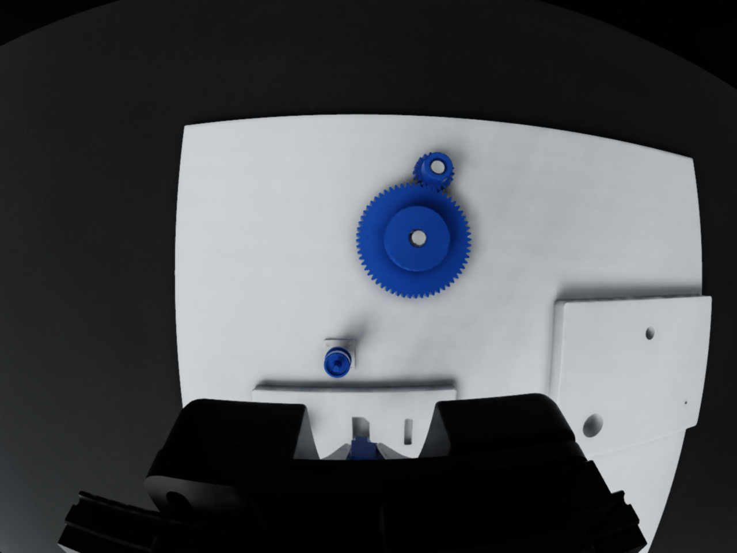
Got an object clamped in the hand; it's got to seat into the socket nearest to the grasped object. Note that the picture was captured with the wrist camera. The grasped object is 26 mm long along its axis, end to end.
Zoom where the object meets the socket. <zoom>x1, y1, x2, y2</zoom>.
<zoom>310, 390, 410, 490</zoom>
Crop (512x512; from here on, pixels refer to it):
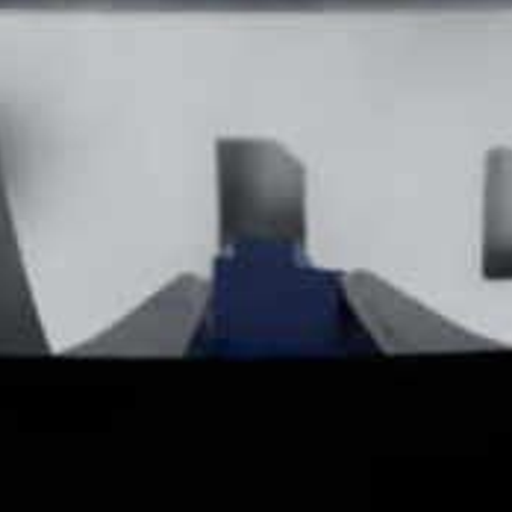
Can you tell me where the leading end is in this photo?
[262, 312]
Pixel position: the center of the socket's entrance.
[262, 214]
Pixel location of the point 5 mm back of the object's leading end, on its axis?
[262, 335]
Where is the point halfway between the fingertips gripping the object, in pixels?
[266, 311]
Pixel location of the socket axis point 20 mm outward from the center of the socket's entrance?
[263, 291]
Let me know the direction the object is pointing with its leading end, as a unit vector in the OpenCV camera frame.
[-0.03, -0.01, 1.00]
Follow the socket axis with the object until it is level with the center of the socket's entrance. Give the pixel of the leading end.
[260, 194]
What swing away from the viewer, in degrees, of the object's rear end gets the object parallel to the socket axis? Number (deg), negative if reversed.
-0.7
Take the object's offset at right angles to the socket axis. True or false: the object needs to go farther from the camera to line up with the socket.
True
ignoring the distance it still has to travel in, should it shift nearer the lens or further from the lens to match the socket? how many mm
further from the lens, 2.4 mm
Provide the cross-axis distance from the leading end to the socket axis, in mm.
2.4 mm
